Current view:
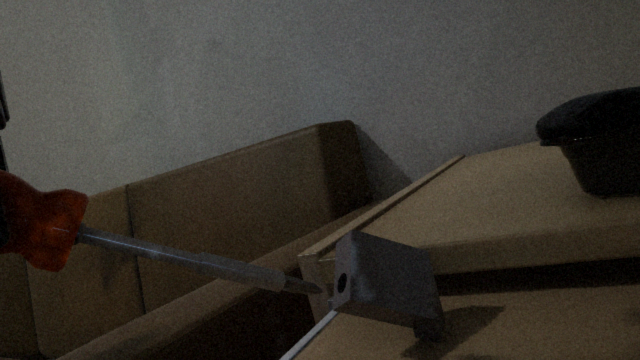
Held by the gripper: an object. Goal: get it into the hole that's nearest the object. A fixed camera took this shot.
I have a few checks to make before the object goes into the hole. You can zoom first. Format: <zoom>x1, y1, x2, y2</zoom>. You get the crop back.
<zoom>250, 230, 380, 360</zoom>
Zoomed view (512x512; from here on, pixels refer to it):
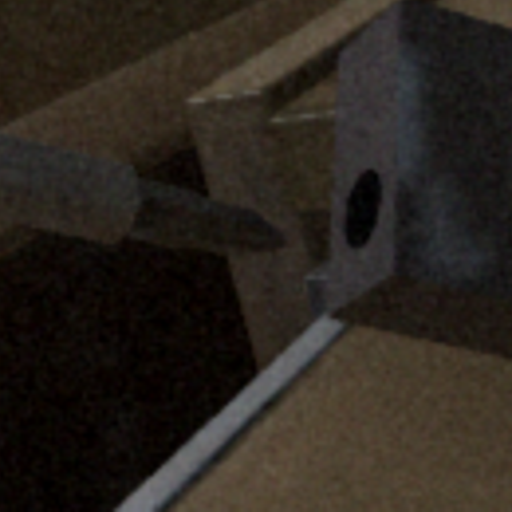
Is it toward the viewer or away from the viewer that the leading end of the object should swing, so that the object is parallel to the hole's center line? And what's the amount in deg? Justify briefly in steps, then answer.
If it were straight, the object would be seen about 68° from end-on
It's seen about 59° from end-on
Its rear end leans 68 - 59 = 9° toward the viewer, so its leading end points away from the viewer
So: 9° toward
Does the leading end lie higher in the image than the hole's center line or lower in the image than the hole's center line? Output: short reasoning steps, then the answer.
Leading end at [281, 243], hole at [362, 208]
Gap along the axis ≈ 11.4 mm
Pushed straight in, it lands at [366, 263]
Its miss has a component of 51.7 px toward the bottom of the picture
Scale that way ≈ 8.38 px/mm
Offset = 51.7 / 8.38 = 6.2 mm
So: lower
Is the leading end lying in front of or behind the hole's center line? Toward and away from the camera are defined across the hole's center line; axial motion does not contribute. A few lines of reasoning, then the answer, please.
Leading end at [281, 243], hole at [362, 208]
Gap along the axis ≈ 11.4 mm
Pushed straight in, it lands at [366, 263]
Its miss has a component of 15.2 px toward the viewer
Scale that way ≈ 3.44 px/mm
Offset = 15.2 / 3.44 = 4.4 mm
So: in front
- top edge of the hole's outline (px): [371, 169]
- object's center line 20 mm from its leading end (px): [135, 207]
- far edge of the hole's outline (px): [346, 205]
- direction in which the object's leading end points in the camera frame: [0.83, 0.32, 0.45]
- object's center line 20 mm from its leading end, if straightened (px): [124, 206]
